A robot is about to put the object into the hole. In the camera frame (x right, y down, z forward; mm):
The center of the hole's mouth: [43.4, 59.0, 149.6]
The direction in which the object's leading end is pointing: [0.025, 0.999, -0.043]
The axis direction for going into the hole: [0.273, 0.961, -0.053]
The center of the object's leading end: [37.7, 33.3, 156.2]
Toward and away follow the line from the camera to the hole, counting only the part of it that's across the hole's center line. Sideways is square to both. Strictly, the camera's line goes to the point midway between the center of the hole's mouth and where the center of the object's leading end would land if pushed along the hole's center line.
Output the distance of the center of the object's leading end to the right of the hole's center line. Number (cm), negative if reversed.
+0.06
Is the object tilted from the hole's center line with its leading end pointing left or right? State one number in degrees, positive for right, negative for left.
-14.3
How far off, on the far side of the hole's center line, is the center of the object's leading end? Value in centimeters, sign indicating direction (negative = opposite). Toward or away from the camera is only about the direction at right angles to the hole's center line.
+0.54
